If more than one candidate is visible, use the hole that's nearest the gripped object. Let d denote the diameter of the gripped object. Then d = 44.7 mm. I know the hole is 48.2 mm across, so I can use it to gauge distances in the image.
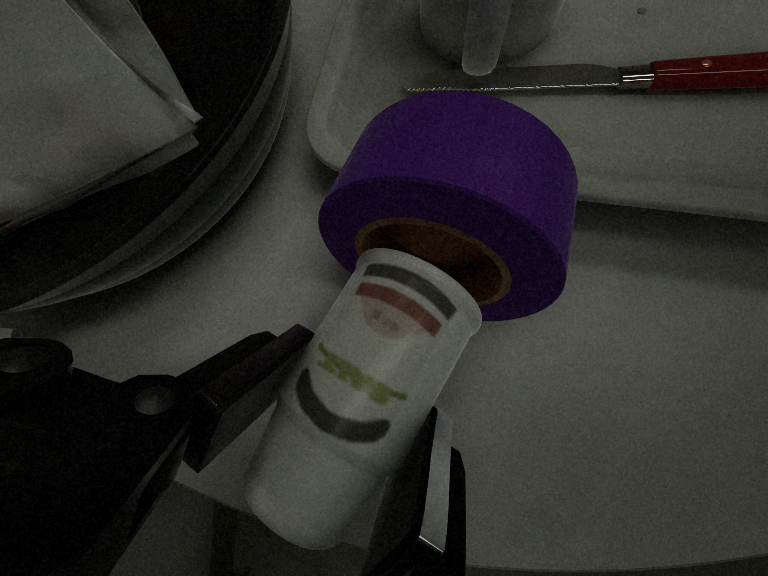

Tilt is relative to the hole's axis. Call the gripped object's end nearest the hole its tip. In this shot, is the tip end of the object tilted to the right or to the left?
It's tilted to the right.
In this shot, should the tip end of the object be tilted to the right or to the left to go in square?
It should be tilted to the left.
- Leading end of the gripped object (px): [417, 291]
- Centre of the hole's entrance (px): [427, 270]
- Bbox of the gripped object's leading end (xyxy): [361, 246, 483, 329]
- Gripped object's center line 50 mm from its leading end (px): [332, 436]
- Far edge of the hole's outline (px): [418, 295]
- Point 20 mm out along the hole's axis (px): [409, 323]
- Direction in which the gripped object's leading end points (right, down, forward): [0.51, -0.79, 0.33]
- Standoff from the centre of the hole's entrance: 8.5 mm
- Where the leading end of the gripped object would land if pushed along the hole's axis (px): [425, 270]
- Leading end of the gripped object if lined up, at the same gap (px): [420, 291]
